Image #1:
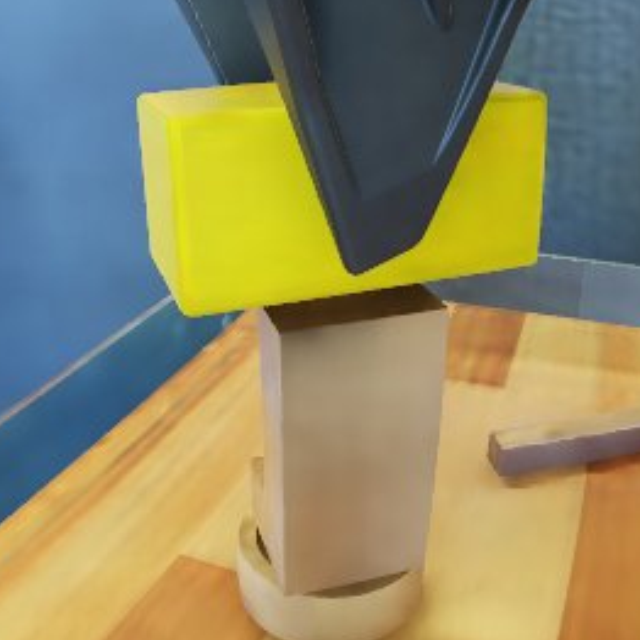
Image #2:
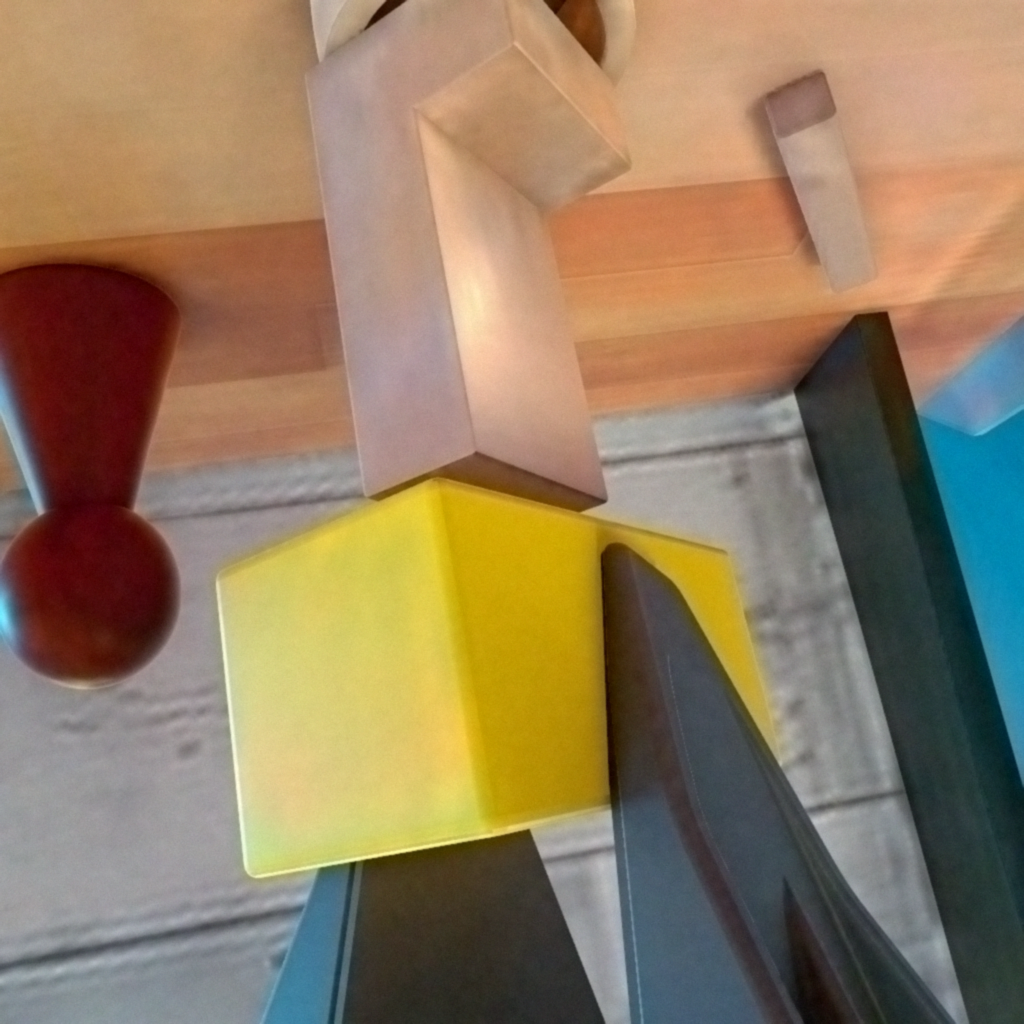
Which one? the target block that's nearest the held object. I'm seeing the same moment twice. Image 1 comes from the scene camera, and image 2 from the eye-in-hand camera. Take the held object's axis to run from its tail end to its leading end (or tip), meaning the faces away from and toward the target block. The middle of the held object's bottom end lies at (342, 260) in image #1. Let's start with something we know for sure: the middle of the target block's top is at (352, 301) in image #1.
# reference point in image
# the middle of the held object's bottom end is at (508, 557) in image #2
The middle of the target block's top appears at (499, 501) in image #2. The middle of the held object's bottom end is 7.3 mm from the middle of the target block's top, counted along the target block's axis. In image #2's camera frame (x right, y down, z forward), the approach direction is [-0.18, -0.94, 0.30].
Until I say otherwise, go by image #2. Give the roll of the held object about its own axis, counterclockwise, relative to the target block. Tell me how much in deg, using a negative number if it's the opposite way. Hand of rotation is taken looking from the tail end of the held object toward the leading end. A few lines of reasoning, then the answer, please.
Across its leading end, its midline runs from (412, 592) to (618, 517)
Matched to the target block, that would run from (409, 591) to (621, 518)
So it's rolled about 2° counterclockwise
Answer: 2
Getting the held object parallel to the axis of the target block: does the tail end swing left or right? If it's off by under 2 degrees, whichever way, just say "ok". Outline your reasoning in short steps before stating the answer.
Leading end at (508, 557)
20 mm back along its center line: (542, 736)
If it were straight, that would be at (541, 736)
The difference has a component of 1.1 px right
At about 9.39 px/mm, that's 1.1 / 9.39 = 0.1 mm
Its tail end leans asin(0.1 / 20) = 0° that way
Answer: ok
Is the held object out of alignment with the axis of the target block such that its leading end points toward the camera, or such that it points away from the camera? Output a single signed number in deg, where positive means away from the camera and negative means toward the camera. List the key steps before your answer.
Leading end at (508, 557)
20 mm back along its center line: (542, 736)
If it were straight, that would be at (541, 736)
The difference has a component of 0.2 px away from the camera
At about 0.71 px/mm, that's 0.2 / 0.71 = 0.3 mm
Its tail end leans asin(0.3 / 20) = 1° that way, so its leading end points toward the camera
Answer: -1
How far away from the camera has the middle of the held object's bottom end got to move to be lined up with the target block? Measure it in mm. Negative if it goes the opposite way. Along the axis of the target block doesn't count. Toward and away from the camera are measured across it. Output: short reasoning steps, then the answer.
Image #2: leading end at (508, 557), target block at (499, 501)
Image #1: leading end at (342, 260), target block at (352, 301)
Let g be the gap along the axis, d the offset away from image #2's camera, and s the offset to the right in image #2
s ≈ -0.1 mm
In image #2 it looks 6.4 mm out along the axis: 0.95 g + 0.31 d = 6.4
In image #1 it looks -1.5 mm across the axis (right is positive): 0.98 d + 0.18 s = -1.5
Solving: g = 7.2 mm, d = -1.5 mm
Answer: 1.5
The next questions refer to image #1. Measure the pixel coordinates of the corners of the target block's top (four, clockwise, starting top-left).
(255, 296), (412, 274), (451, 306), (279, 333)
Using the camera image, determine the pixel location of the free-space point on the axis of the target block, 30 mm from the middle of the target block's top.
(349, 123)
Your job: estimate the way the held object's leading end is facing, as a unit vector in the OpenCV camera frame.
[0.08, 0.92, 0.38]
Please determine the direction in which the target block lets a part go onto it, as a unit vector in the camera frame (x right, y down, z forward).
[0.09, 0.92, 0.38]
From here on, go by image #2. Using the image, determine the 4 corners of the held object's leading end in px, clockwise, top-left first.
(207, 571), (437, 470), (730, 547), (548, 606)
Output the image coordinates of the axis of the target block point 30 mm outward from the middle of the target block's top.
(547, 763)
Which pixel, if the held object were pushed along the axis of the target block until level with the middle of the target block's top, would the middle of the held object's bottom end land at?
(497, 497)
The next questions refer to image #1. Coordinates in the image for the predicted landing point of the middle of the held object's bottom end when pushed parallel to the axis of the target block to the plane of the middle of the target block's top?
(343, 300)
